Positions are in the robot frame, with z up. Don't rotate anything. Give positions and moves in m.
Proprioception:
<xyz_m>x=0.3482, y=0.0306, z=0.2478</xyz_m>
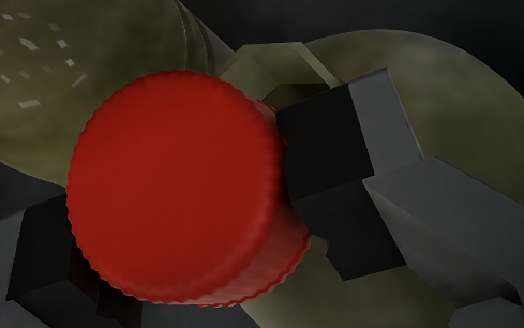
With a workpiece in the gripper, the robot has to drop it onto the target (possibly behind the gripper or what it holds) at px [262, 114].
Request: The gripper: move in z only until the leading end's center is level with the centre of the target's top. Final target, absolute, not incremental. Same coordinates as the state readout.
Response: x=0.3482, y=0.0306, z=0.2443
